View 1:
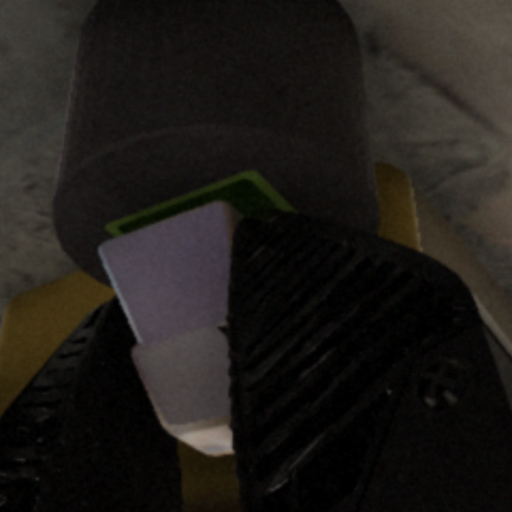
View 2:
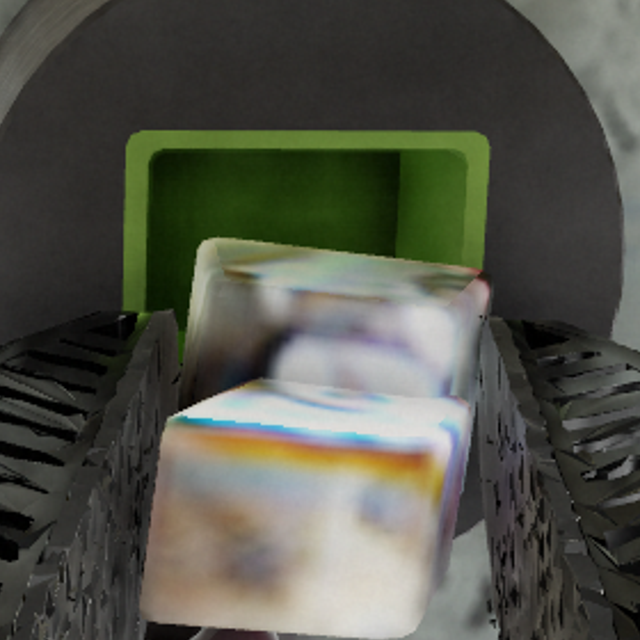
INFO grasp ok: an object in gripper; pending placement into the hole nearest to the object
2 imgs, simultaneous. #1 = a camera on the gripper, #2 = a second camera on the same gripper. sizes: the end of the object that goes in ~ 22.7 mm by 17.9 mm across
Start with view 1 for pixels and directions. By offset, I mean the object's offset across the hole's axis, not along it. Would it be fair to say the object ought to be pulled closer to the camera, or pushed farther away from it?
pushed
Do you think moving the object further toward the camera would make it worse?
Yes
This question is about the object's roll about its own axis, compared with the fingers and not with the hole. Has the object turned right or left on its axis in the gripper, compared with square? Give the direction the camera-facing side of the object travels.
Right
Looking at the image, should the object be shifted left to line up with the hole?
No
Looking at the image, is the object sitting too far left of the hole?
Yes
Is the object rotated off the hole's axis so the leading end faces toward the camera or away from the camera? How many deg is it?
Toward, 1°
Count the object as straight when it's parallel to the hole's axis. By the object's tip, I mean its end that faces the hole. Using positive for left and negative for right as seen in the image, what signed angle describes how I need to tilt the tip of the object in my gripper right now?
-7°
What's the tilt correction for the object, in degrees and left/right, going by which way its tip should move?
7° right
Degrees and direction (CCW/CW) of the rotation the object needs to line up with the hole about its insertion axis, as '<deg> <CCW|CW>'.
6 CCW
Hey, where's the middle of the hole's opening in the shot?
(214, 234)
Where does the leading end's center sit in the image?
(188, 244)
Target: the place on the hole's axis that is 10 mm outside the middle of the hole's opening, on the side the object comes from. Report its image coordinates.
(213, 287)
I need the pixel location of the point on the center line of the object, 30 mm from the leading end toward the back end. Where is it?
(206, 433)
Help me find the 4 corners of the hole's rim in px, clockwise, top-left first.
(115, 227), (248, 177), (313, 240), (186, 281)
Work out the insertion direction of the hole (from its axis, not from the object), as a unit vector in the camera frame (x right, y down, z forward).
[0.03, -0.81, 0.59]
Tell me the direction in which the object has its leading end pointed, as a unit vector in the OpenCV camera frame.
[-0.09, -0.81, 0.58]
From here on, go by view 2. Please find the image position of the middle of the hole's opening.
(306, 276)
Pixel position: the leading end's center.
(330, 366)
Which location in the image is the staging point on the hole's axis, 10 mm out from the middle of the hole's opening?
(334, 312)
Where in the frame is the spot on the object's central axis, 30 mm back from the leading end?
(397, 483)
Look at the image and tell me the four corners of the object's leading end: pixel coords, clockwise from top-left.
(200, 232), (490, 268), (455, 495), (169, 464)
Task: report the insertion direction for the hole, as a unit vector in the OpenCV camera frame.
[-0.18, -0.19, 0.97]
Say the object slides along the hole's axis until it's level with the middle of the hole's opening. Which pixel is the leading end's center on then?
(316, 347)
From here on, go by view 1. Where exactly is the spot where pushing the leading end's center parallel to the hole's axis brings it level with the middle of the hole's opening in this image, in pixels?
(189, 218)
